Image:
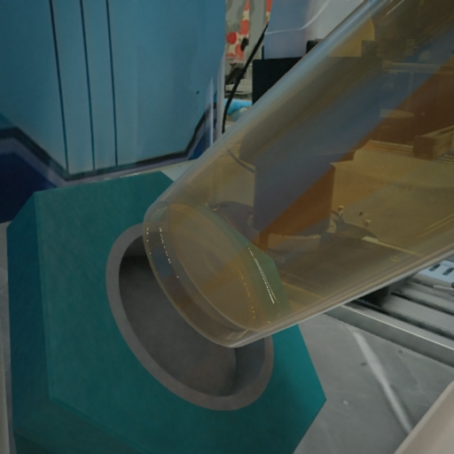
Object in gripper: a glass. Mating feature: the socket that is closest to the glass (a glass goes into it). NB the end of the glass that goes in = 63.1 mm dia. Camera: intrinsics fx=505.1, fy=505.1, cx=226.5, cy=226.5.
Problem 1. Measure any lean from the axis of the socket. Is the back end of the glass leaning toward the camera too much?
No

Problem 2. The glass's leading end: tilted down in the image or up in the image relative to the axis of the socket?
Up

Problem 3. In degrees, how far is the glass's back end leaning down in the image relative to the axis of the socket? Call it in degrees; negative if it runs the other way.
+6

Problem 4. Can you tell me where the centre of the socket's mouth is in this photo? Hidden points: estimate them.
(198, 306)

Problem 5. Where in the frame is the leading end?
(201, 271)

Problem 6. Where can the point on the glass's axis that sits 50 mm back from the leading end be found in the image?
(317, 194)

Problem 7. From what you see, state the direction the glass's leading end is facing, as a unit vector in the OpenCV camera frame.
[-0.77, 0.53, 0.37]

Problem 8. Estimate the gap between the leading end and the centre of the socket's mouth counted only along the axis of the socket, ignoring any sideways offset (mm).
9.6 mm

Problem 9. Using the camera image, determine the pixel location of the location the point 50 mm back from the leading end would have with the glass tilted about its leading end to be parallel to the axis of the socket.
(302, 186)

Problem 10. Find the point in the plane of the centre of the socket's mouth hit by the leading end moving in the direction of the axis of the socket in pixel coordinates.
(184, 285)

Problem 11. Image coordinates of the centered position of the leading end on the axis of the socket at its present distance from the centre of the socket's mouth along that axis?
(214, 293)
